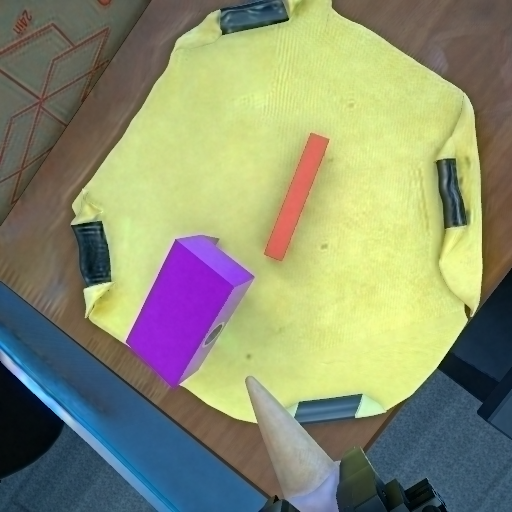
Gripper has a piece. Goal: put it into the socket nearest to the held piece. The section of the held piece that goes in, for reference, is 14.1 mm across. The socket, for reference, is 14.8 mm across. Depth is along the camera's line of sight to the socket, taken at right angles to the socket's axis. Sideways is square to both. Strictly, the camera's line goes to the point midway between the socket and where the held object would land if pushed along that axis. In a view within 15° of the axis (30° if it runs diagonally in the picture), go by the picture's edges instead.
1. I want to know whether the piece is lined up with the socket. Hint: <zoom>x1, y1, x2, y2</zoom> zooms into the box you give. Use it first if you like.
<zoom>160, 292, 380, 512</zoom>
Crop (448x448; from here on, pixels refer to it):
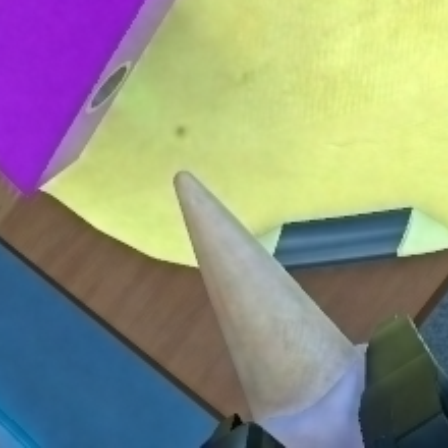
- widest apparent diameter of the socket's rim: 54 px
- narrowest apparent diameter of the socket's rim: 12 px
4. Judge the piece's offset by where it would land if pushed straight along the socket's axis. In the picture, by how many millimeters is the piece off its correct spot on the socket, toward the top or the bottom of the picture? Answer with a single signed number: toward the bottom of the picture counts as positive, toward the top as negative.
+4.6 mm
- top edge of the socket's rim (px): (126, 66)
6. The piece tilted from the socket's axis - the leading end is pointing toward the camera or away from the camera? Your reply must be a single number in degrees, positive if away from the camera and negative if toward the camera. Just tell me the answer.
1
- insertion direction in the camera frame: [-0.77, -0.58, 0.27]
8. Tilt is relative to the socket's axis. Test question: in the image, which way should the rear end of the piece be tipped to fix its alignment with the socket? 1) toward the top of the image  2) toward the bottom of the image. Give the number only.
1
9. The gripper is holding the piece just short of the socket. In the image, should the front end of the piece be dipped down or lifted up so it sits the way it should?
down
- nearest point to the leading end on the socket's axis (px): (192, 159)
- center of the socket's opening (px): (109, 86)
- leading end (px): (178, 171)
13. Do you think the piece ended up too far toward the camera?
Yes
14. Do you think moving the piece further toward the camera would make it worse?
Yes
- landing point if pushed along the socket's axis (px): (91, 95)
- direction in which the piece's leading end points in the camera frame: [-0.52, -0.78, 0.35]
